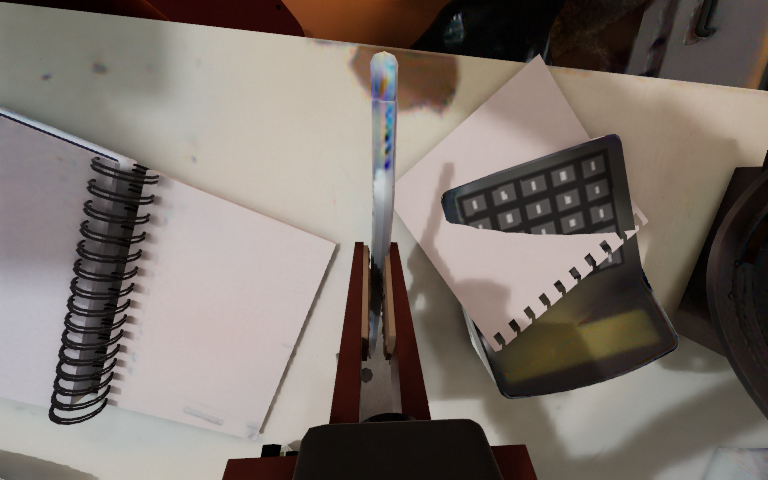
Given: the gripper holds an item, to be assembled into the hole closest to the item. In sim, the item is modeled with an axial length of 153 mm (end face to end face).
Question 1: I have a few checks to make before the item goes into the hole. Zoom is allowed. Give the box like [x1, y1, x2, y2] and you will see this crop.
[310, 320, 410, 420]
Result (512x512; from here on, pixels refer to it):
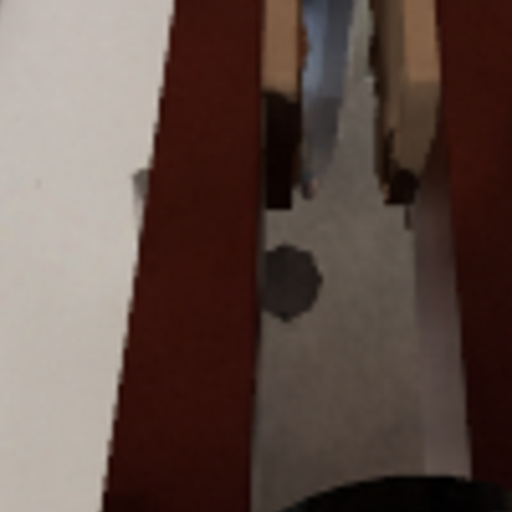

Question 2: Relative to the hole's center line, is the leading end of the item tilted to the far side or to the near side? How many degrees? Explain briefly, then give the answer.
If it were straight, the item would be seen about 28° from end-on
It's seen about 28° from end-on
Its rear end leans 28 - 28 = 0°
Answer: 0°

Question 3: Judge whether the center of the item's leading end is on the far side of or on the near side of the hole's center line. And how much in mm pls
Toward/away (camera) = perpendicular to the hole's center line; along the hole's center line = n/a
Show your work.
Leading end at (308, 195), hole at (286, 281)
Gap along the axis ≈ 14.2 mm
Pushed straight in, it lands at (305, 252)
Its miss has a component of 29.5 px to the far side
Scale that way ≈ 7.99 px/mm
Offset = 29.5 / 7.99 = 3.7 mm
Answer: 3.7 mm to the far side

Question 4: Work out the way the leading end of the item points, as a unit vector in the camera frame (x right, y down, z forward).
[-0.06, 0.81, 0.58]

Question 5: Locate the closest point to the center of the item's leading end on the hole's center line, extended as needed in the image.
(288, 224)
